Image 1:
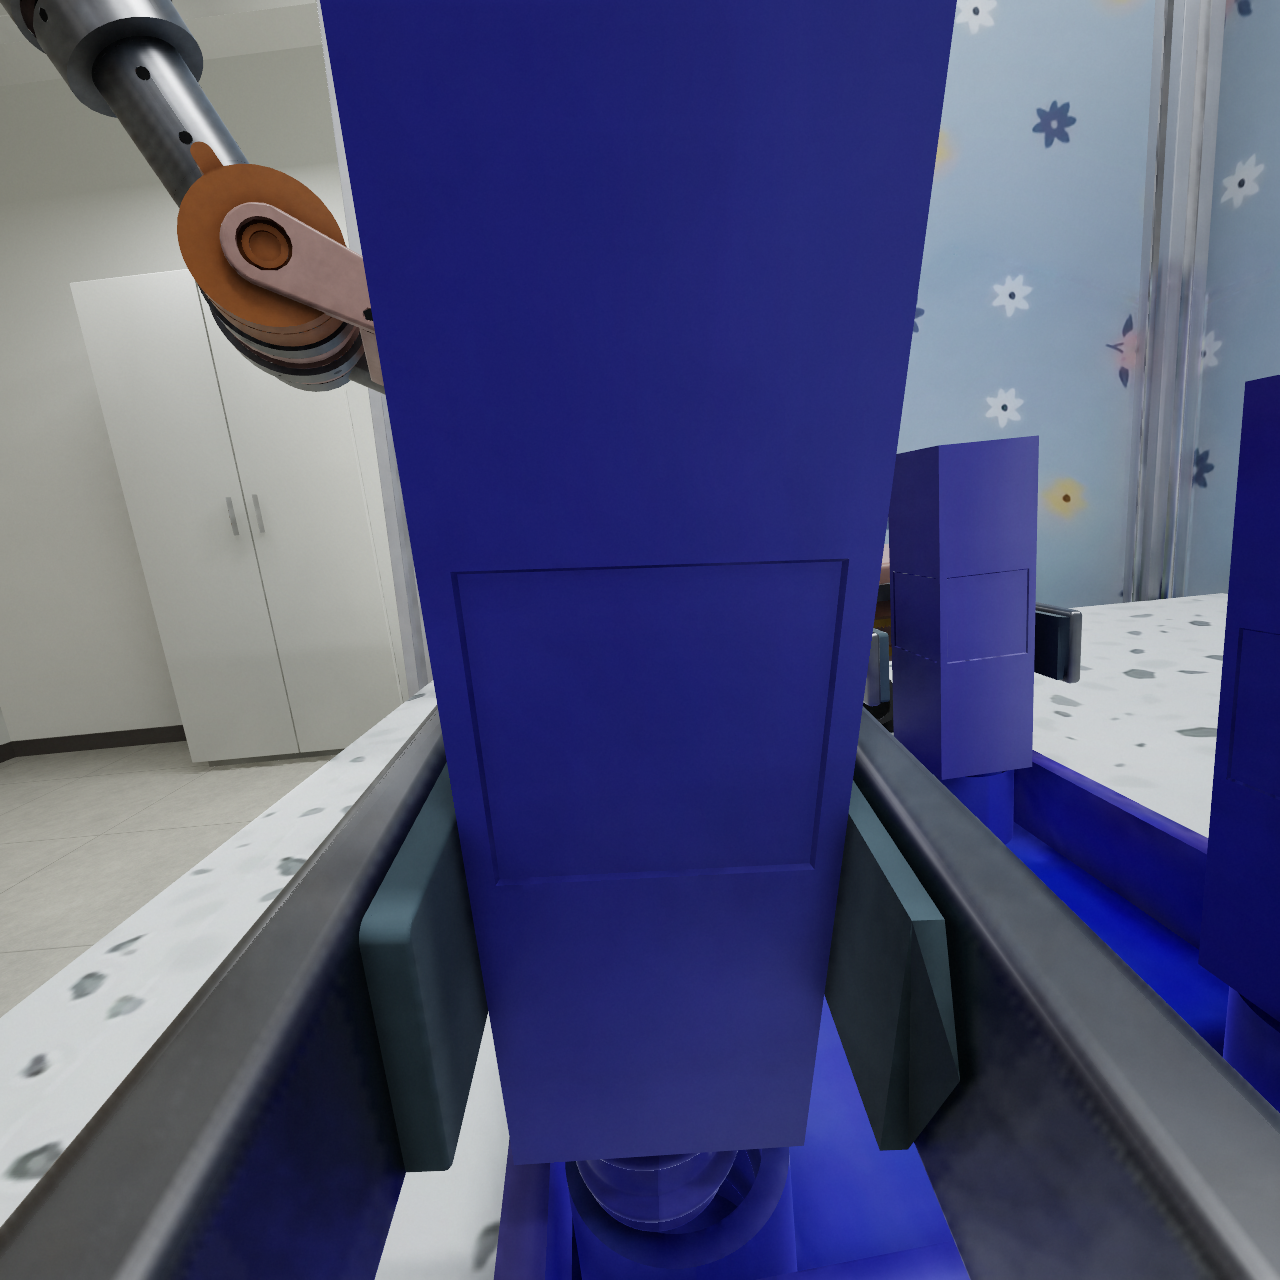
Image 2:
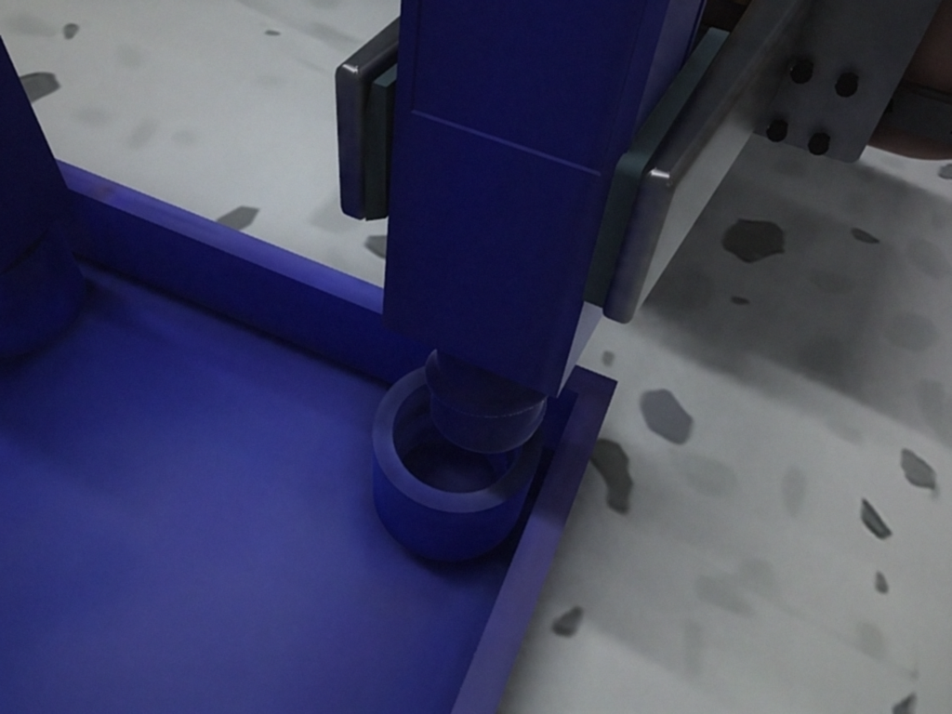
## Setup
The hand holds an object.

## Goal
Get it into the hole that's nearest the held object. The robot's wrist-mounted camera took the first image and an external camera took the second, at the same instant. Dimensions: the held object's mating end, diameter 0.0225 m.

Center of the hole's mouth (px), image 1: [675, 1138]
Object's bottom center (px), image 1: [653, 1142]
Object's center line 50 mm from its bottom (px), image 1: [647, 863]
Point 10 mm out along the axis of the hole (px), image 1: [669, 1081]
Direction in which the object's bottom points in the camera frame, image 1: [0.02, 0.92, 0.39]
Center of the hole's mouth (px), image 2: [458, 432]
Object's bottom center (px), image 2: [484, 413]
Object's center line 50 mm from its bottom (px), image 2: [529, 180]
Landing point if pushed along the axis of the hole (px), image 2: [481, 424]
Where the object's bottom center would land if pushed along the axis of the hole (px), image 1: [656, 1167]
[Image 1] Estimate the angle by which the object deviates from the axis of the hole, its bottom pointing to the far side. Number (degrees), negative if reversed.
12
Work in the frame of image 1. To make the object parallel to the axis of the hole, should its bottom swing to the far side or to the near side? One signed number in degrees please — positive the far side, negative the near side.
-12
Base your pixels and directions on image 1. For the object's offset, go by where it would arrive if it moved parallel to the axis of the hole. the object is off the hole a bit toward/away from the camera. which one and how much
toward, 3.7 mm
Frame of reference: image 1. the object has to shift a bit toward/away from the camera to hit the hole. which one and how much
away, 3.7 mm
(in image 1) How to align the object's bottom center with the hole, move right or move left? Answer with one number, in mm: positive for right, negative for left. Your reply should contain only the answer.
3.3
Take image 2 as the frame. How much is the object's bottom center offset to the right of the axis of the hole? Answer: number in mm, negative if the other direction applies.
4.1
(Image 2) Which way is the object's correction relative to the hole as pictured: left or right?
Left
